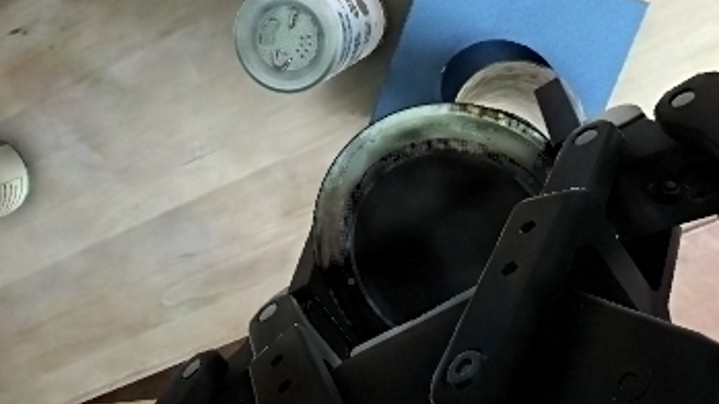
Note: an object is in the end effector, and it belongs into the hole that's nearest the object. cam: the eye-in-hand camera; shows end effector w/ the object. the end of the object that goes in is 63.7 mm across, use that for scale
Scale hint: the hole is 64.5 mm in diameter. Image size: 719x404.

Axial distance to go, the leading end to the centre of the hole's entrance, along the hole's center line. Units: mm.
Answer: Unclear when looking along the axis: about 0 to 34 mm. A side view would settle it.
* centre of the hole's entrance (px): (497, 101)
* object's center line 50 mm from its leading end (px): (508, 141)
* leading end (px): (516, 124)
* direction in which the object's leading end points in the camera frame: [0.24, -0.06, 0.97]
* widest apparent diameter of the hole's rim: 129 px
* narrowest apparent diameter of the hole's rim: 122 px
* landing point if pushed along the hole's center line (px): (516, 116)
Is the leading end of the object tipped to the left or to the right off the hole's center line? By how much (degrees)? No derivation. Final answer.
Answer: right, 4 degrees
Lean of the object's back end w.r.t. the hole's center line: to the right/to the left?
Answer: left
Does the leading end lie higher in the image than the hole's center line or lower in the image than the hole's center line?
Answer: lower
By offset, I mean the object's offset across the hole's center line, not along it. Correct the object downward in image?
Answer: No
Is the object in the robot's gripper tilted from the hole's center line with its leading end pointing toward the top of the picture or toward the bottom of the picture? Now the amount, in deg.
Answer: down, 4 degrees
